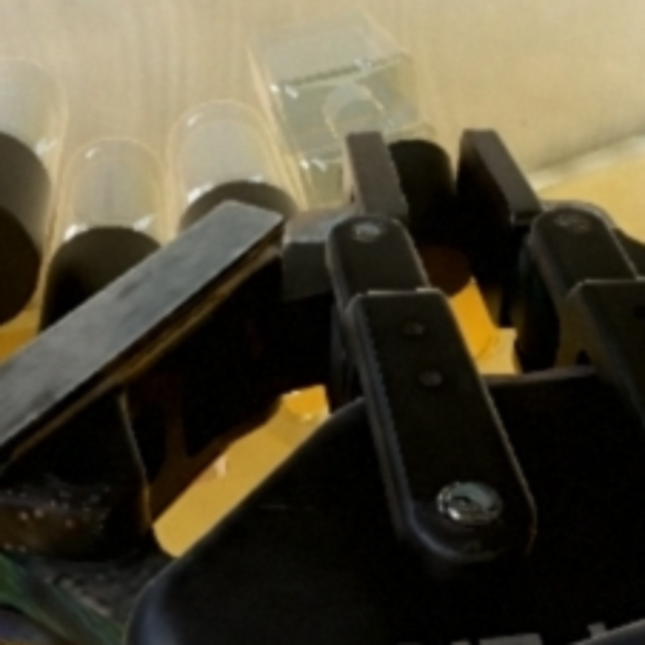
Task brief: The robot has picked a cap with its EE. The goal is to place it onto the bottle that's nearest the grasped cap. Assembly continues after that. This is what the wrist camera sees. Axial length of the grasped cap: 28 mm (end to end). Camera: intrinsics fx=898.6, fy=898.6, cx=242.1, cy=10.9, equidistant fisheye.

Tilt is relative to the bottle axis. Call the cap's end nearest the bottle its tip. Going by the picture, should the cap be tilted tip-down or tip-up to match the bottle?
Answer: tip-down

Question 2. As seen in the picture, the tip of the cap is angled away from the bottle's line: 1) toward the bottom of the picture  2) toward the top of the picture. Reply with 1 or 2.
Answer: 2

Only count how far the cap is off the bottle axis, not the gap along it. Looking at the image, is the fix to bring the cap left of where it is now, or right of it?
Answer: The fix is to bring it left.

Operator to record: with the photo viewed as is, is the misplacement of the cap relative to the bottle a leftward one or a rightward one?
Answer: Rightward

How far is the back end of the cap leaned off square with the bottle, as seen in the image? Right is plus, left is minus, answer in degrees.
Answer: -6°

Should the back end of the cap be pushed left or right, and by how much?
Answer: Right, 6°

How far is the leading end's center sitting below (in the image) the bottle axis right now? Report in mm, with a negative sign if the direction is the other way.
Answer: 2

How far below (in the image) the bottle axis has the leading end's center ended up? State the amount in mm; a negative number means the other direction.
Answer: 2

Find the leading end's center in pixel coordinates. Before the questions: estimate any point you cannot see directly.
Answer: (406, 172)

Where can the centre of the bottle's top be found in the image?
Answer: (360, 125)

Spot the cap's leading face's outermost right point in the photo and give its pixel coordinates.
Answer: (451, 173)

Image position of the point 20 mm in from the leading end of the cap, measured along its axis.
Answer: (419, 247)

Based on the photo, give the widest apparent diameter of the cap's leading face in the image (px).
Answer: 93 px

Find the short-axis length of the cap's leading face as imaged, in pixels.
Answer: 63 px

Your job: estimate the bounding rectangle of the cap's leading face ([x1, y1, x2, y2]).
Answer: [360, 138, 452, 204]

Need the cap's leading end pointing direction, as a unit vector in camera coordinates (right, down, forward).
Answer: [0.00, -0.58, 0.81]

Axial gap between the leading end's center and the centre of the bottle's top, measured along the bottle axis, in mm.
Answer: 23 mm

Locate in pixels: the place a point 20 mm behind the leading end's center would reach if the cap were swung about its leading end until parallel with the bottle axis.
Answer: (436, 215)

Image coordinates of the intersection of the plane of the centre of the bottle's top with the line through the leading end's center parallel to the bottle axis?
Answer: (377, 132)
